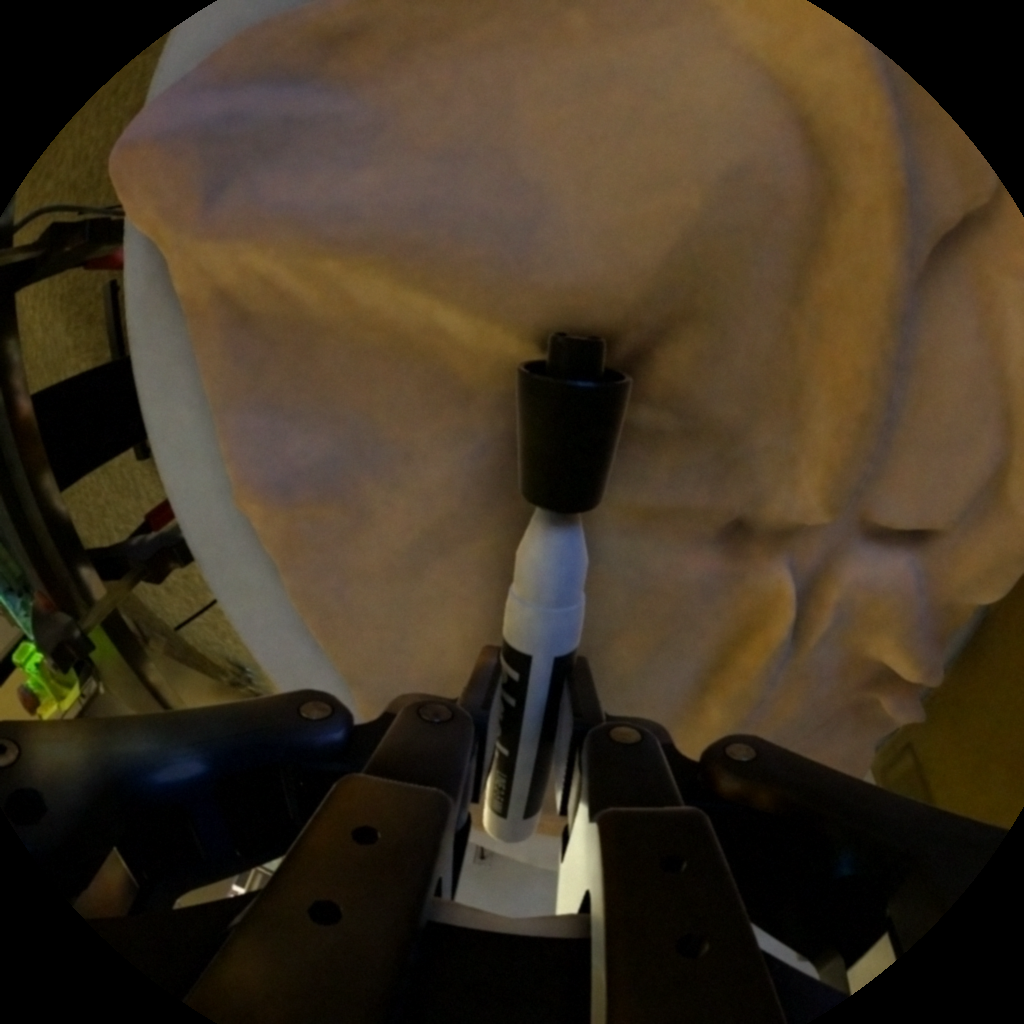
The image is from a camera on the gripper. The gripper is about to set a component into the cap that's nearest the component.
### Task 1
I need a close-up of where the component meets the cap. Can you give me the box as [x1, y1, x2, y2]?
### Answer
[450, 430, 710, 690]
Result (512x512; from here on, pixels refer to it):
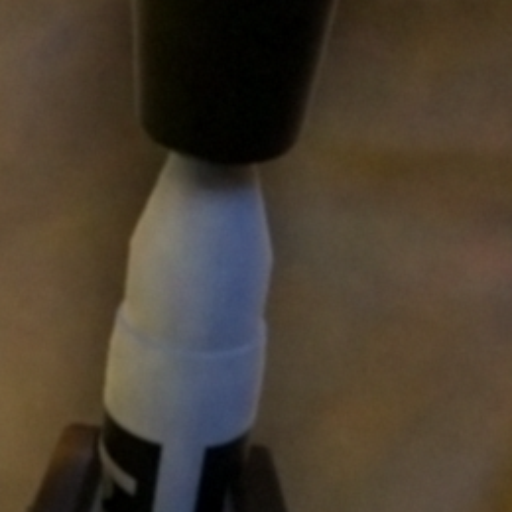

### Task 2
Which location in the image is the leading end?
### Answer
(213, 153)

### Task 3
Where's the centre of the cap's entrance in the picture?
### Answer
(219, 122)

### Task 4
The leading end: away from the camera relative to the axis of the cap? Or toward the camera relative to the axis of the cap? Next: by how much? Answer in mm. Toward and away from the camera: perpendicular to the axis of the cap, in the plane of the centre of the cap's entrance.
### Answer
0 mm

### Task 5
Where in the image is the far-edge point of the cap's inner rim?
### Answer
(223, 89)

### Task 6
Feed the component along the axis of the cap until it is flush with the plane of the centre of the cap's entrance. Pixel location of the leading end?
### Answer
(217, 122)

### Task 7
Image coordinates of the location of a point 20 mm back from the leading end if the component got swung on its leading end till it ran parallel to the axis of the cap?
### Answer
(193, 309)

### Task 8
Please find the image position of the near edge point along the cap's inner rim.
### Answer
(214, 161)

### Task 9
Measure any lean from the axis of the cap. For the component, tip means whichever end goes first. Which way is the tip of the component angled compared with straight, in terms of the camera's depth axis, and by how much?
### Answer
Away from the camera, 15°

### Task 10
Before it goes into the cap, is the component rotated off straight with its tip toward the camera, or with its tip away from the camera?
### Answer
It's rotated with its tip away from the camera.

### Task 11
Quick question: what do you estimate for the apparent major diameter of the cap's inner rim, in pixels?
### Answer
154 px

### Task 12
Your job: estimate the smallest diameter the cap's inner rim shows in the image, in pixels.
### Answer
72 px

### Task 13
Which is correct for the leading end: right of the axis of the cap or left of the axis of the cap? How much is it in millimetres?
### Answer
0 mm

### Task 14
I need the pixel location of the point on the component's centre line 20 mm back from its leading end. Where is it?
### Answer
(189, 335)

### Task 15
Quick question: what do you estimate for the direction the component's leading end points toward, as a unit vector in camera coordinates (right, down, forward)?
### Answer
[0.09, -0.96, -0.28]

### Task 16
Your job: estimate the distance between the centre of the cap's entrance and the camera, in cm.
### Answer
7.6 cm
